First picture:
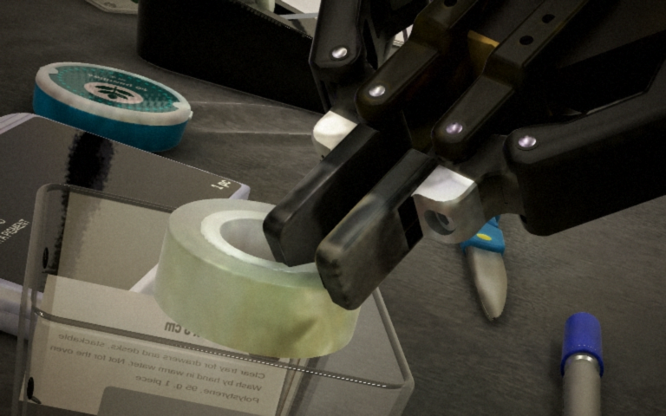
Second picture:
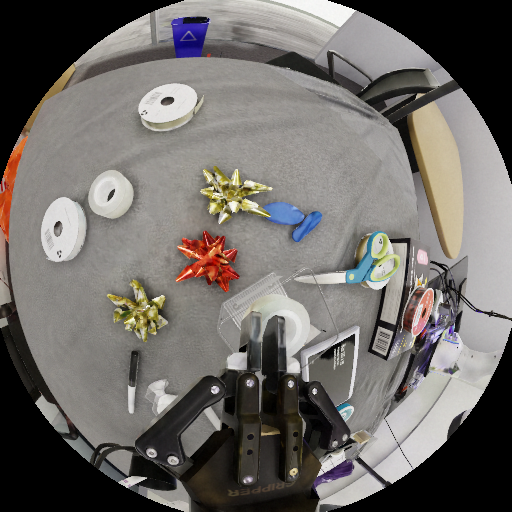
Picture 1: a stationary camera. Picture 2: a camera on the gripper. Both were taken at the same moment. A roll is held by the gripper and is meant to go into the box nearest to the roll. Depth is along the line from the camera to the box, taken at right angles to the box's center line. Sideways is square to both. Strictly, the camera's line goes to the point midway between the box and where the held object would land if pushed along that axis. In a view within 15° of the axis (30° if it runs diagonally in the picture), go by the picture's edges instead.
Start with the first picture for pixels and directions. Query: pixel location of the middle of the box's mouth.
[215, 276]
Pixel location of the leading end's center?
[253, 309]
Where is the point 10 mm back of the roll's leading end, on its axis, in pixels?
[262, 274]
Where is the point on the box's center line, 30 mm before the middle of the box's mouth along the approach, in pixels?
[243, 173]
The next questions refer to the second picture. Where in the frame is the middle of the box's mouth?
[289, 336]
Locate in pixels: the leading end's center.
[271, 324]
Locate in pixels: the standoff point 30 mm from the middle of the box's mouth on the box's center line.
[305, 351]
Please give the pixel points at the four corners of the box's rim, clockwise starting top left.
[216, 327], [309, 266], [339, 338], [269, 390]
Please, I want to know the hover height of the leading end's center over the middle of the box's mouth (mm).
3
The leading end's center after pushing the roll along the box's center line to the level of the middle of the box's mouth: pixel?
[270, 323]
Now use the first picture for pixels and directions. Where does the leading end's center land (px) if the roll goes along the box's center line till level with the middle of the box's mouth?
[251, 318]
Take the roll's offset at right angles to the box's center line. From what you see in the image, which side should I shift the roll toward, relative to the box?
The left
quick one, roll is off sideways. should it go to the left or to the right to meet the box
to the left
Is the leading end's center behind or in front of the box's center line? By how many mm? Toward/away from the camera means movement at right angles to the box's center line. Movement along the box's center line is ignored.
22 mm in front
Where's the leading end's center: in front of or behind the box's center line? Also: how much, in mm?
22 mm in front
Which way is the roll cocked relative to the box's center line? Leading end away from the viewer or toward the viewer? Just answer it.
Away
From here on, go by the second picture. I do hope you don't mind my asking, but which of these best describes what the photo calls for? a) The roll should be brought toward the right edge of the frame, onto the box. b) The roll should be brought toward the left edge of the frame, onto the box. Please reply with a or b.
a
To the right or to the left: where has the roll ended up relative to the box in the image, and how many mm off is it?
To the left, 3 mm
